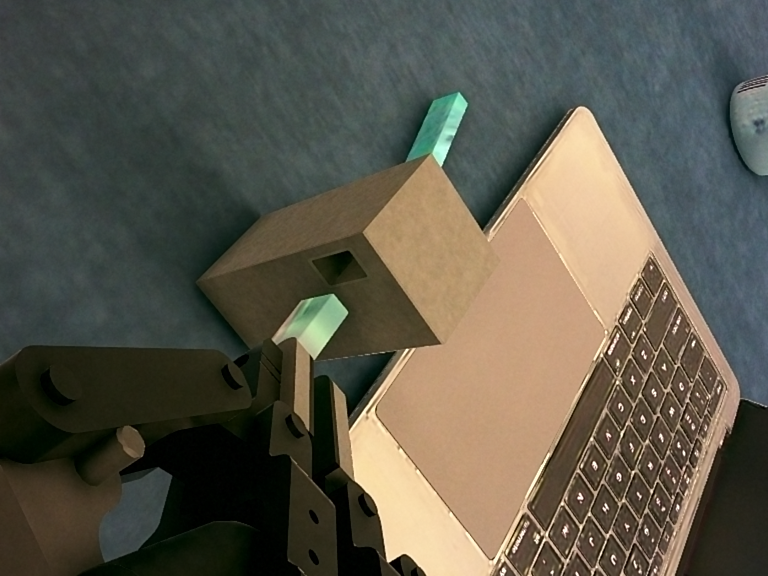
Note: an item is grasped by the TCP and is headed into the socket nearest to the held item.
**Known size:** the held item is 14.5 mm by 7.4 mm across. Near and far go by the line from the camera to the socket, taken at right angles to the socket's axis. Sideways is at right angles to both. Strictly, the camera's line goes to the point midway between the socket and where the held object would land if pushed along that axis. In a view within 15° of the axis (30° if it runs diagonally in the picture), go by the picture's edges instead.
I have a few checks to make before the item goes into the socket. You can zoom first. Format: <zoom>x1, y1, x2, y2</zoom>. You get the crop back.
<zoom>270, 210, 420, 360</zoom>
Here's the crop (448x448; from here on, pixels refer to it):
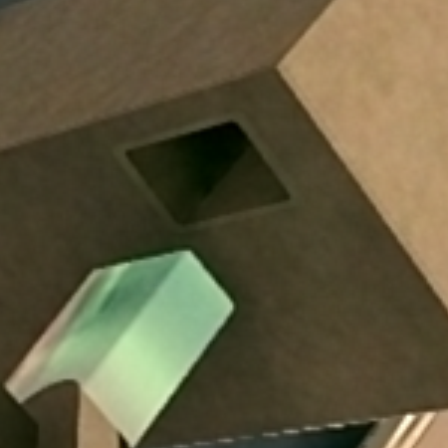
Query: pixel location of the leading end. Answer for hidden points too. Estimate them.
(164, 286)
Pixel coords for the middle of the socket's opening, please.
(206, 174)
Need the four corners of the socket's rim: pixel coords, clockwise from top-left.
(122, 151), (235, 119), (293, 199), (178, 226)
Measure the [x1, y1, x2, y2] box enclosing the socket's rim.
[122, 119, 293, 226]
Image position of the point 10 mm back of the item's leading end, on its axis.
(106, 362)
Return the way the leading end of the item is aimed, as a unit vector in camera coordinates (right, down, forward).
[0.48, -0.67, 0.56]
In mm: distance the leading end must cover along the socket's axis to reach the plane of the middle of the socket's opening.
6 mm
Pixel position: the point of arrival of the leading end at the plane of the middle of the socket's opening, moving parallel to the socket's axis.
(196, 247)
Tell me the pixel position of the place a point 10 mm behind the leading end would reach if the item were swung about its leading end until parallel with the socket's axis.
(104, 358)
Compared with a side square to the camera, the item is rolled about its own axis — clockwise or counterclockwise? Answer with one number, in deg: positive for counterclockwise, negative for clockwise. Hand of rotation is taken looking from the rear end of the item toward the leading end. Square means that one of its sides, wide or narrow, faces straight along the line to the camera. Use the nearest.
-25
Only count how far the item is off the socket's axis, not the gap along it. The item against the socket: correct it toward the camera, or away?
toward the camera
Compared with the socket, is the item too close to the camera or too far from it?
Too far
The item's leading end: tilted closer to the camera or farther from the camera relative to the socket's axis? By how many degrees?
Closer, 2 deg
